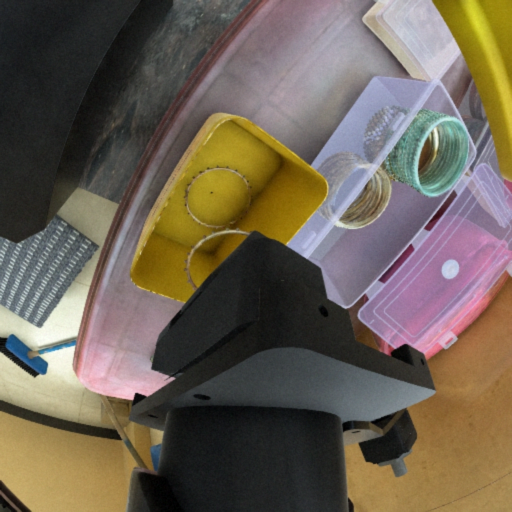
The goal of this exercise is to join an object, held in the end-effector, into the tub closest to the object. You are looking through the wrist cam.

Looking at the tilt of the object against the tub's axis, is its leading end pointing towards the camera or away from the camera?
away
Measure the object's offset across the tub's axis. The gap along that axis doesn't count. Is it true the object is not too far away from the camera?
No
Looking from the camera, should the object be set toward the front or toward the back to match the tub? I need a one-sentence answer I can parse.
It should be set toward the front.
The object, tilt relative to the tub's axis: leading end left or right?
right
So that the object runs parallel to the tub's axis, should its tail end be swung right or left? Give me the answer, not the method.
right
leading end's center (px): [230, 268]
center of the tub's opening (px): [224, 234]
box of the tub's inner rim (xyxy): [126, 108, 332, 313]
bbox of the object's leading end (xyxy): [184, 227, 276, 302]
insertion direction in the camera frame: [-0.25, -0.60, 0.76]
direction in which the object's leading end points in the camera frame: [-0.14, -0.55, 0.82]
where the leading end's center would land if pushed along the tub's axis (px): [227, 257]
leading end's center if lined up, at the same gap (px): [227, 245]
